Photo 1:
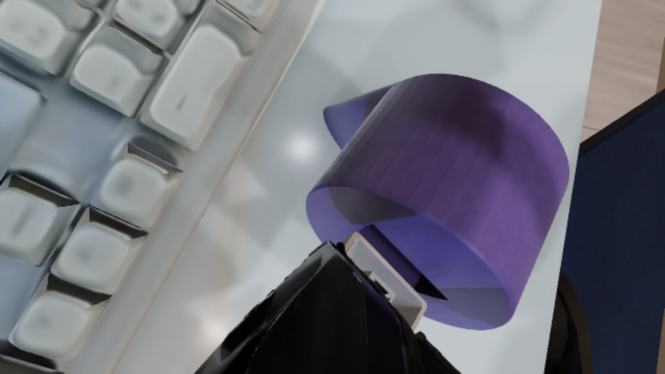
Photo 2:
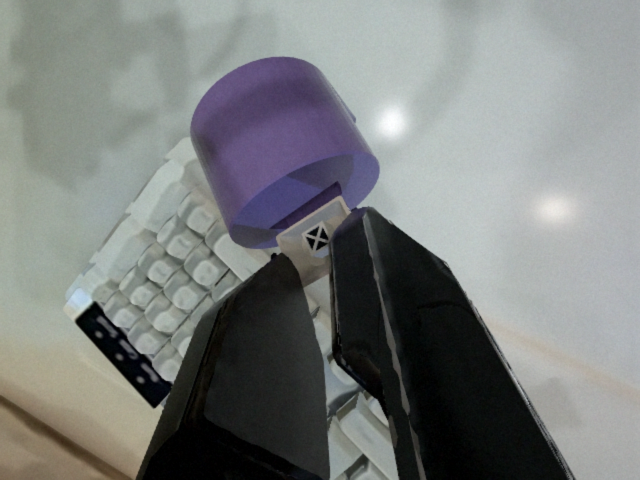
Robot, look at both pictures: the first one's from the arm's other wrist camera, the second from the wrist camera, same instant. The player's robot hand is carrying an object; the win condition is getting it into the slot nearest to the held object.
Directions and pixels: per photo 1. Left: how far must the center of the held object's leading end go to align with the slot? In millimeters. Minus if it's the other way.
-2.4
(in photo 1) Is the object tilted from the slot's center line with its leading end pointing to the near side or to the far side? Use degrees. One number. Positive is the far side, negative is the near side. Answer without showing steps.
3
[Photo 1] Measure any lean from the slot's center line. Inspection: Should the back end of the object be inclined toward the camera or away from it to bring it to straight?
The back end should be inclined 3° away from the camera.
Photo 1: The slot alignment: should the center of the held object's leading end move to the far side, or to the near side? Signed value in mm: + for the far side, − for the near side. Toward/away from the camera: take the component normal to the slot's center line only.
-1.6
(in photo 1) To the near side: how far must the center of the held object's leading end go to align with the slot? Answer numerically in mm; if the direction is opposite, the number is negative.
1.6
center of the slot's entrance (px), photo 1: (397, 263)
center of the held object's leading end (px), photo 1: (380, 268)
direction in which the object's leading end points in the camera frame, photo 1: [0.53, -0.70, 0.48]
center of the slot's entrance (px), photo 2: (309, 208)
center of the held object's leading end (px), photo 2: (313, 219)
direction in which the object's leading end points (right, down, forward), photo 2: [-0.40, -0.86, 0.32]
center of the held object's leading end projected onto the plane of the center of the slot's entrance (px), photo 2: (309, 212)
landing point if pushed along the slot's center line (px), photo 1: (386, 259)
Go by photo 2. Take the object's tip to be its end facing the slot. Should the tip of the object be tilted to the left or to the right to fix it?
The tip should be tilted to the left.
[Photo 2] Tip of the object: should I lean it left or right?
Left.
